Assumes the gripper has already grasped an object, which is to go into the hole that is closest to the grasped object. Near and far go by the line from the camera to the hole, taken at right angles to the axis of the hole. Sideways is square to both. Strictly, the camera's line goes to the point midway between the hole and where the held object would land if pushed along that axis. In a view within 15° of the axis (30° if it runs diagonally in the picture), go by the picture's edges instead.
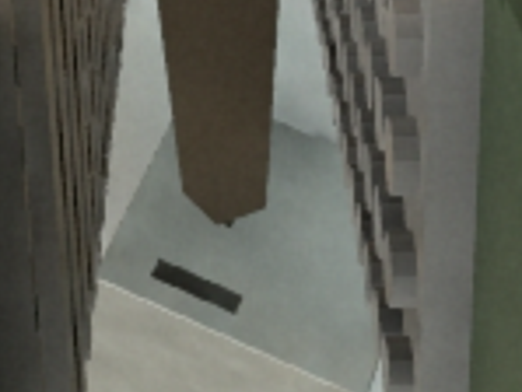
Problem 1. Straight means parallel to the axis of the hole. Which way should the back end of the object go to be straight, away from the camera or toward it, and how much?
Away from the camera, 14.8 degrees.
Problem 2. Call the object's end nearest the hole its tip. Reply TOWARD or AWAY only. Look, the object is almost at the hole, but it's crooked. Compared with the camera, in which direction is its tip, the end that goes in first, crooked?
AWAY
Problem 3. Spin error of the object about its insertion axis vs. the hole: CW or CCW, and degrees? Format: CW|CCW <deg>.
CCW 24.9
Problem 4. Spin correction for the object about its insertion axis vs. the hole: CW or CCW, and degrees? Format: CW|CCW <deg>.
CW 24.9
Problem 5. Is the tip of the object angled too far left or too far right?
Too far right
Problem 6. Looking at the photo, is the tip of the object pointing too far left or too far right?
It's pointing too far right.
